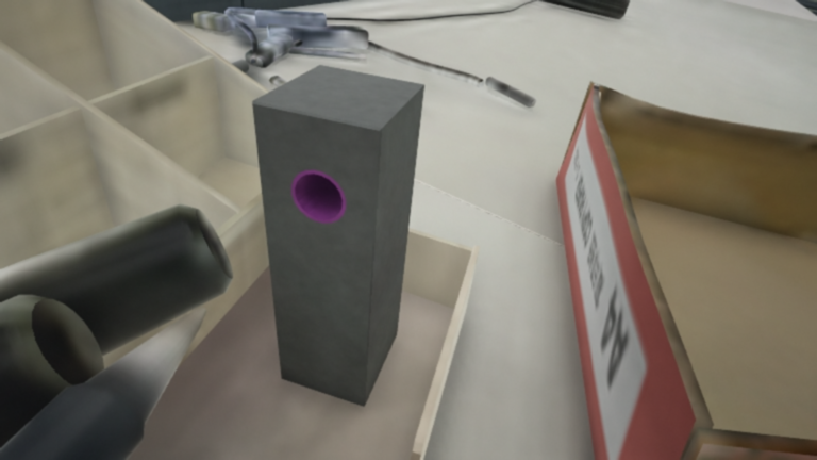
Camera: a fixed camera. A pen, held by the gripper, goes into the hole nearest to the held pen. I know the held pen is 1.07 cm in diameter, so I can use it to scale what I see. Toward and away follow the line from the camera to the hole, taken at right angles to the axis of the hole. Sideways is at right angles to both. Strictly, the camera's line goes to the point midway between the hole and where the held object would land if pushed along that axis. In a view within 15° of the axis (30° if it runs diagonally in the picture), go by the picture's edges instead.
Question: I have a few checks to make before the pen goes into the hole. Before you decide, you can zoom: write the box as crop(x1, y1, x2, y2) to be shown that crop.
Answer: crop(20, 50, 430, 460)
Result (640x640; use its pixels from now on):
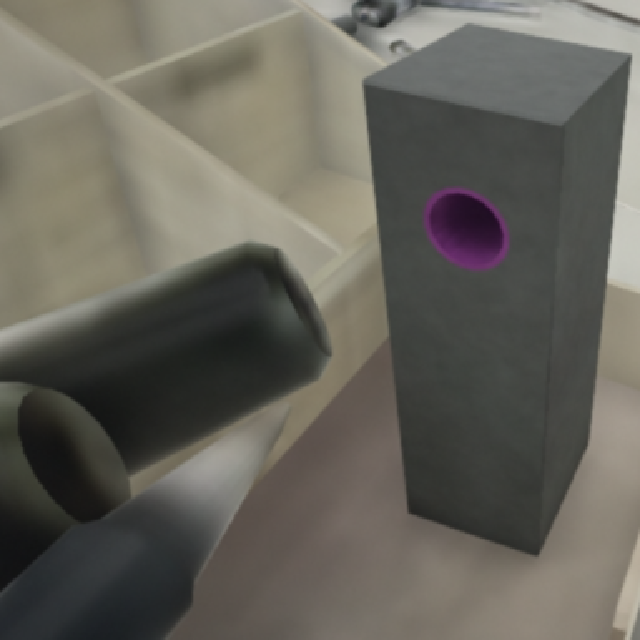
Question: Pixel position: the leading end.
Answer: (286, 405)
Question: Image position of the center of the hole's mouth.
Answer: (465, 230)
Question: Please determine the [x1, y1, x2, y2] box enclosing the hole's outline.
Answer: [429, 193, 503, 265]
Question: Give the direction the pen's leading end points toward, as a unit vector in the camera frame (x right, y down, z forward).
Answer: [0.30, -0.55, 0.78]
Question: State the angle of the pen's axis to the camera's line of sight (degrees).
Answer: 60°
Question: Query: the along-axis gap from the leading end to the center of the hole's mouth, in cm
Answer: 4.02 cm
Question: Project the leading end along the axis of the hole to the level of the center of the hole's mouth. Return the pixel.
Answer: (472, 215)
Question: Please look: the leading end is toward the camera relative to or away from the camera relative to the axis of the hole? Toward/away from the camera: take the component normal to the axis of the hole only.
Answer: Toward
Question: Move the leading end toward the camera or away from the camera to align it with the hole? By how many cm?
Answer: Away, 0.28 cm
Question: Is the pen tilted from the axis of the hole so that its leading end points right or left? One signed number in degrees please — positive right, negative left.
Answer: -1
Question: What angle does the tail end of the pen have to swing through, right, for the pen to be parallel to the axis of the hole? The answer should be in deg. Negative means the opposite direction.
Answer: -1
